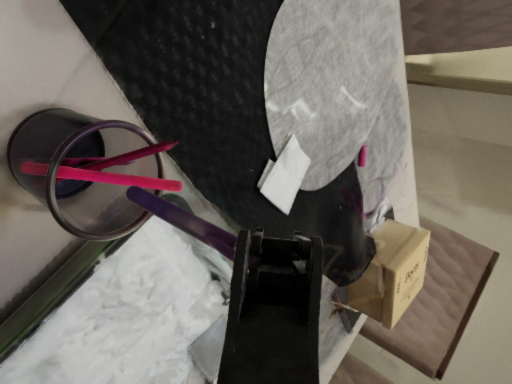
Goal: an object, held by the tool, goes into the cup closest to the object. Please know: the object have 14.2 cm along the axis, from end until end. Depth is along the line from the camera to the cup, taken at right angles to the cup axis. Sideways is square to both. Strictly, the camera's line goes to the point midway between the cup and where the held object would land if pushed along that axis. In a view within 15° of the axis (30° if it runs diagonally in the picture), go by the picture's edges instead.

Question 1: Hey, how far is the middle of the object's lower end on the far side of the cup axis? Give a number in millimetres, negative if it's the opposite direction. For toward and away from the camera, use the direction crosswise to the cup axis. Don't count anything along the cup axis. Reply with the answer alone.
-7.9
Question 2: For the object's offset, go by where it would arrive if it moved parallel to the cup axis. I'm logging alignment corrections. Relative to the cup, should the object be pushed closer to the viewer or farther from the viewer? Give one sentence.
It should be pushed farther from the viewer.
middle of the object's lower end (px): (131, 192)
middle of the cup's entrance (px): (114, 183)
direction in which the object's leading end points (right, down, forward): [-0.72, -0.28, 0.63]
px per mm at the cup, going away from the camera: 1.2
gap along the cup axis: 35.0 mm
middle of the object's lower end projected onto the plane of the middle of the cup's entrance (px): (105, 178)
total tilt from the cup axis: 1°
